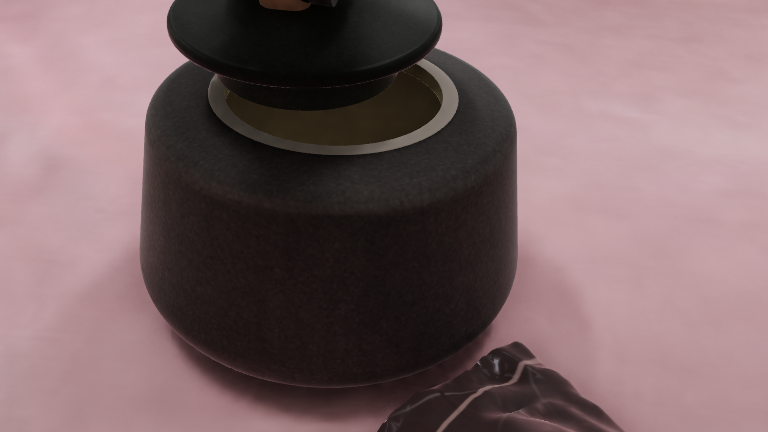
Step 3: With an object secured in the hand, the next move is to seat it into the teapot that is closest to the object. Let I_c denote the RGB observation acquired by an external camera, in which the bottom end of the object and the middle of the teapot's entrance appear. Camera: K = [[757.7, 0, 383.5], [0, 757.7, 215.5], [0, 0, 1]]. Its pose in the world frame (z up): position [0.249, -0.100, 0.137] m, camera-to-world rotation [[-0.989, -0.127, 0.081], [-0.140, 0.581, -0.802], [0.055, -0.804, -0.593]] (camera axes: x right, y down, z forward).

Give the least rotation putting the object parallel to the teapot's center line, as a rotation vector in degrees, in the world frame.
[3, 0, 0]

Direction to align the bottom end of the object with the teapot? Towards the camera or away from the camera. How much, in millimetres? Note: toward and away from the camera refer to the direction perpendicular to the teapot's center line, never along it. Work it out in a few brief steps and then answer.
Bottom at [307, 64], teapot at [334, 88]
Gap along the axis ≈ 5.0 mm
Pushed straight in, it lands at [308, 83]
Its miss has a component of 4.1 px away from the camera
Scale that way ≈ 1.95 px/mm
Offset = 4.1 / 1.95 = 2.1 mm
=> 2.1 mm towards

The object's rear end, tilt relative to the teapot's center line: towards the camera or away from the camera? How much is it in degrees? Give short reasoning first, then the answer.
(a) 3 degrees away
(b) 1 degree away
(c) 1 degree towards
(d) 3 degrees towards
If it were straight, the object would be seen about 65° from end-on
It's seen about 62° from end-on
Its rear end leans 65 - 62 = 3° towards the camera, so its bottom points away from the camera
=> d

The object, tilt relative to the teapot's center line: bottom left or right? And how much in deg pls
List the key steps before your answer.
Bottom at [307, 64]
10 mm back along its center line: [306, 23]
If it were straight, that would be at [307, 23]
The difference has a component of 0.8 px left
At about 4.51 px/mm, that's 0.8 / 4.51 = 0.2 mm
Its rear end leans asin(0.2 / 10) = 1° that way, so its bottom points right
=> 1 degree right

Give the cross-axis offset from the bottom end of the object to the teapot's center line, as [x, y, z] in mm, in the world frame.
[-6.5, 0.8, 0.0]

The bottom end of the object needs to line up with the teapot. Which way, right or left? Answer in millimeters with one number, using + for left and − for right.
-6.2

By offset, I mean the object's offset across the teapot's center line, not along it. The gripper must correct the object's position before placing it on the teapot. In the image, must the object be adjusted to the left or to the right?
To the right

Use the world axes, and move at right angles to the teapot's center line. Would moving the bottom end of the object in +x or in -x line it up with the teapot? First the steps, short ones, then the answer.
Move right ≈ 6.2 mm, along [-0.98, -0.20, 0.00]
Move away from the camera ≈ -2.1 mm, along [0.20, -0.98, 0.00]
x: 6.2 × -0.98 + -2.1 × 0.2 = -6.5 mm
=> -x

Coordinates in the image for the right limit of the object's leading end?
[398, 65]

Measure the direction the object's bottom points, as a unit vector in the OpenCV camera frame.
[-0.04, 0.78, 0.63]

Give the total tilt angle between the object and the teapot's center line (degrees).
3
